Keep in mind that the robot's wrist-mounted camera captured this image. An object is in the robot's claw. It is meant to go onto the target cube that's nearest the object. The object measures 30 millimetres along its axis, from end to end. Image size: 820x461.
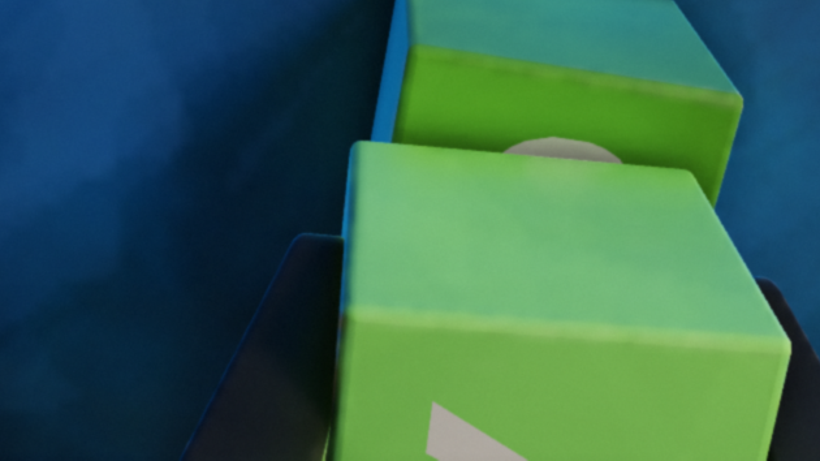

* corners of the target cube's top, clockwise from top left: (408, 44), (750, 98), (667, 390), (352, 350)
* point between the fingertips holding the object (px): (502, 281)

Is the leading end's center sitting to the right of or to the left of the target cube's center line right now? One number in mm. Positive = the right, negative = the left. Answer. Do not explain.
-5.3

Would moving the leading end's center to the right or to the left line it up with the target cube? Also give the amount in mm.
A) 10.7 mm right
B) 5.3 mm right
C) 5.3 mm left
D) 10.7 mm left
B
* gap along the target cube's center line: 1.7 mm

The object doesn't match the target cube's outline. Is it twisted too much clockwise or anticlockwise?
anticlockwise

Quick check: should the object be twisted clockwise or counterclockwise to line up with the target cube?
clockwise
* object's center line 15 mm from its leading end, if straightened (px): (518, 403)
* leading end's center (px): (502, 305)

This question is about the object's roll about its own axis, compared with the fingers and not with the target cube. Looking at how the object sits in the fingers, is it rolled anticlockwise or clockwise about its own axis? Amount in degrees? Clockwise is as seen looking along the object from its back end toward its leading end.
anticlockwise, 1°
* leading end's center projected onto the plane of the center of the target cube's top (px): (500, 296)

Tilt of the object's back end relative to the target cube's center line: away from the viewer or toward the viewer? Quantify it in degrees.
toward, 2°
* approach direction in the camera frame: [-0.06, -0.36, 0.93]

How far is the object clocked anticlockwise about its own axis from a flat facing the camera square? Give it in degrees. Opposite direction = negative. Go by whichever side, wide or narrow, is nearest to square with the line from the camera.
-17

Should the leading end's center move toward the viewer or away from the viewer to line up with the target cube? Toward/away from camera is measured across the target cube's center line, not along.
toward
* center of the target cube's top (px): (545, 227)
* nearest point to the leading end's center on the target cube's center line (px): (547, 236)
